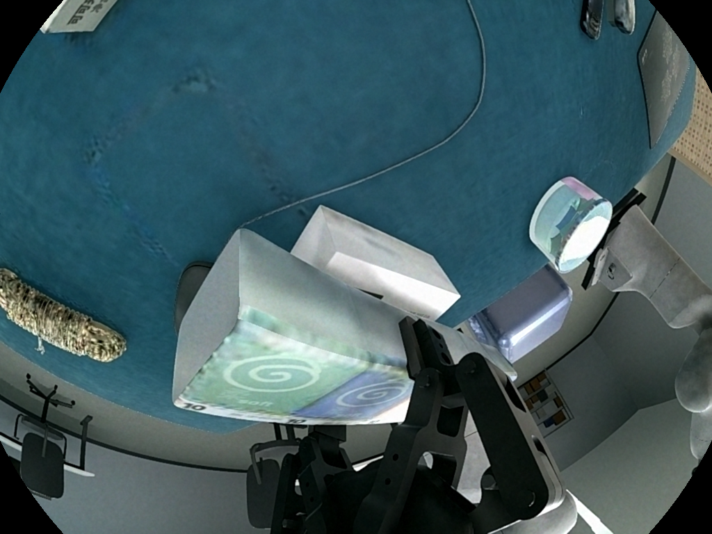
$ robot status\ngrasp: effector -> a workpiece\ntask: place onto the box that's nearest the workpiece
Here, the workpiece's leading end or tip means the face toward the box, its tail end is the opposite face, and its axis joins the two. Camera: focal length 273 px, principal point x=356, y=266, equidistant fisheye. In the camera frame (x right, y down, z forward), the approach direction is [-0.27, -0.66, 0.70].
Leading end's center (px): x=397, y=346
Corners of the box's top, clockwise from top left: x=336, y=251, x=461, y=296, x=415, y=338, x=289, y=318
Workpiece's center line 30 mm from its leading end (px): x=413, y=382
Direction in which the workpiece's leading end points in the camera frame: [-0.26, -0.66, 0.70]
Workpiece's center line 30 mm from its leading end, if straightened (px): x=413, y=382
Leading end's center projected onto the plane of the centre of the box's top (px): x=385, y=318

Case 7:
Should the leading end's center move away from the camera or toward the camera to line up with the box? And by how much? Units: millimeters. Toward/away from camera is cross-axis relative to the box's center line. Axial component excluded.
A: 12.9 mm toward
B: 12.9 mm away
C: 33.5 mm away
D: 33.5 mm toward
A

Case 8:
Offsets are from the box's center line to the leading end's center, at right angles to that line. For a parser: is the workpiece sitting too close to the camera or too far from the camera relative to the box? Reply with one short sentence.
It is too far from the camera.

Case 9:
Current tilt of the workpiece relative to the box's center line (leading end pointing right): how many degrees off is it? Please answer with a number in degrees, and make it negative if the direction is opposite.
0.5

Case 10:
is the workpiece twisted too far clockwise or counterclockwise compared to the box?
clockwise

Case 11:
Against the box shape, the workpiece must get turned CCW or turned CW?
CCW
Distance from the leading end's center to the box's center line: 13.6 mm
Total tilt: 0.5 degrees
